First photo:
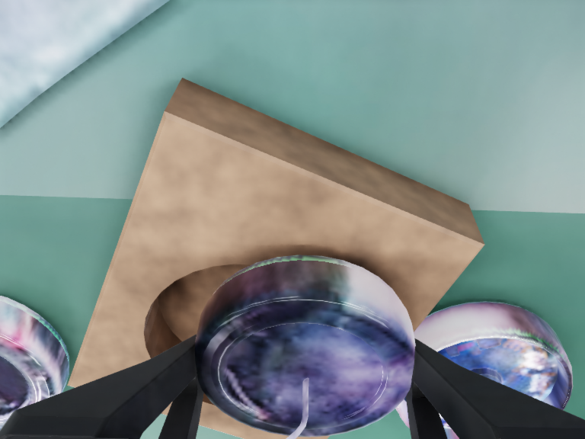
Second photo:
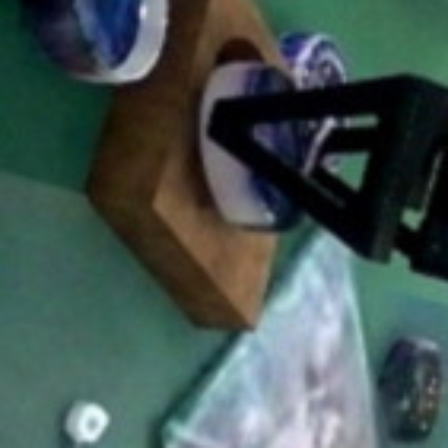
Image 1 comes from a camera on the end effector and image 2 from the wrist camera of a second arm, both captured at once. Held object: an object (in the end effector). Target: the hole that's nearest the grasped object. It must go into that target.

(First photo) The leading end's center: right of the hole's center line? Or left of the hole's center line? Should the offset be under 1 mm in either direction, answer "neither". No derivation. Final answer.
Right
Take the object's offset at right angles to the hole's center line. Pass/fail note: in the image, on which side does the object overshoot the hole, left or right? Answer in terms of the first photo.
Right
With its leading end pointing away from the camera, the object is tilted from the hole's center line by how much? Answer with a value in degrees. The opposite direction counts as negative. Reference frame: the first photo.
-3
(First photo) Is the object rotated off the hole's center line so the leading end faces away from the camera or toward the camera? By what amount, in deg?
Toward, 3°
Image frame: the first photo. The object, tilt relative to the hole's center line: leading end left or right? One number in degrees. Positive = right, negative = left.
0
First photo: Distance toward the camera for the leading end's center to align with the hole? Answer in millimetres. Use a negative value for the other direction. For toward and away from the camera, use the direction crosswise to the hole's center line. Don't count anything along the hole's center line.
-13.8
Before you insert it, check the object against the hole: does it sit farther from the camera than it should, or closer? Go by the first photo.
Closer
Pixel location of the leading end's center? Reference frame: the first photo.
x=305, y=330
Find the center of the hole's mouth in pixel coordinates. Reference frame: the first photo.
x=247, y=345
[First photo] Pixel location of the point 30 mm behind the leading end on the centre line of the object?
x=303, y=416
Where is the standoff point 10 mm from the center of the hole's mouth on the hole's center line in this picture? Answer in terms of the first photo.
x=244, y=368
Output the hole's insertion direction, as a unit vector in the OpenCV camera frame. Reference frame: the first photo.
[0.03, -0.56, 0.83]
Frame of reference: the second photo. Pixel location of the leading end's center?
x=237, y=148
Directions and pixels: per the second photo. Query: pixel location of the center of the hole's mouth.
x=245, y=125
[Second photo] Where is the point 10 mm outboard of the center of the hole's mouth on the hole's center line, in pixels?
x=271, y=127
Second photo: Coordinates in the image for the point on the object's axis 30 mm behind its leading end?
x=319, y=150
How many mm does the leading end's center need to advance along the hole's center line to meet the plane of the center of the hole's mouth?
5.3 mm
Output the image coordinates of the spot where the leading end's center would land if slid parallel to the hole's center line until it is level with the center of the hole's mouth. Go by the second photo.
x=222, y=147
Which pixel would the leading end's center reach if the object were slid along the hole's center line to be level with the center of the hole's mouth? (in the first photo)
x=305, y=318
